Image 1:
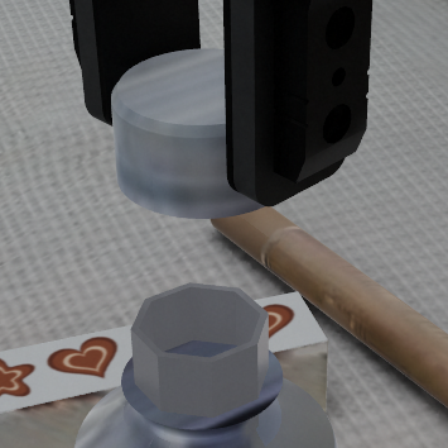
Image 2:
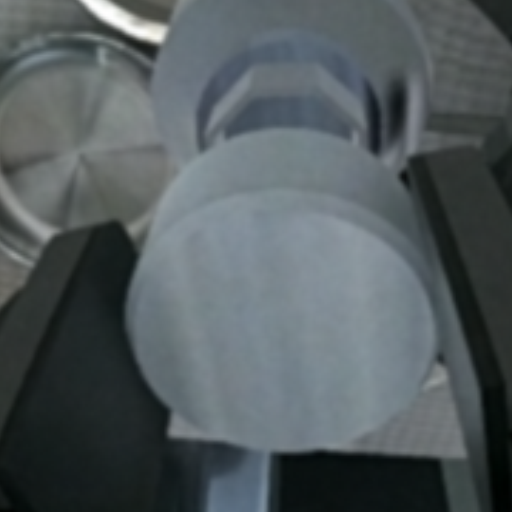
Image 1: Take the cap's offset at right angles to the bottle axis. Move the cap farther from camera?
No
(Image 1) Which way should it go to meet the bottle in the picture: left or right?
Left
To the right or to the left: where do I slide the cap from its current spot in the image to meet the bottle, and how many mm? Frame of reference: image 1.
To the left, 2.2 mm
